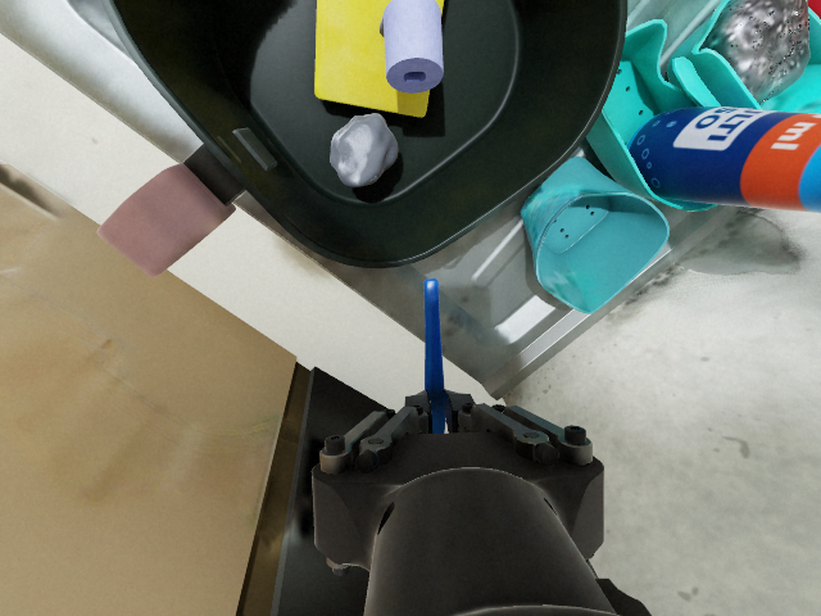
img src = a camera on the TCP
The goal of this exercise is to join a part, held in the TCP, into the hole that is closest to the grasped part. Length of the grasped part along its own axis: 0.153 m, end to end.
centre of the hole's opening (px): x=414, y=76
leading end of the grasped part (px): x=430, y=278
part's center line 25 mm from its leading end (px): x=432, y=318
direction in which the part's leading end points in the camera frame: [-0.05, -0.99, -0.12]
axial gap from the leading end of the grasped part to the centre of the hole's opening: 119.7 mm
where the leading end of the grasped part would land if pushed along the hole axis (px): x=422, y=80
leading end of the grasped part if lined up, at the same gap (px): x=423, y=278

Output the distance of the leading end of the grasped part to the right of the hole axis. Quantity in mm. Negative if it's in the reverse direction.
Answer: 4.2

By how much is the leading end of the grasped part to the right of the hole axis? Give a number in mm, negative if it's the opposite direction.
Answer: 4.2

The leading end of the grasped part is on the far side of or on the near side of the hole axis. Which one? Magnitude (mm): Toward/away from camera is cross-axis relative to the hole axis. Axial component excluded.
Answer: far side, 3.6 mm

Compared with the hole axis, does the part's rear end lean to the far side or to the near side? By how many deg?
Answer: far side, 5.0°

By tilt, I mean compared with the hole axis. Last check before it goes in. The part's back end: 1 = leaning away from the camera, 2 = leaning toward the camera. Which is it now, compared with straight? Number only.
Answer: 1
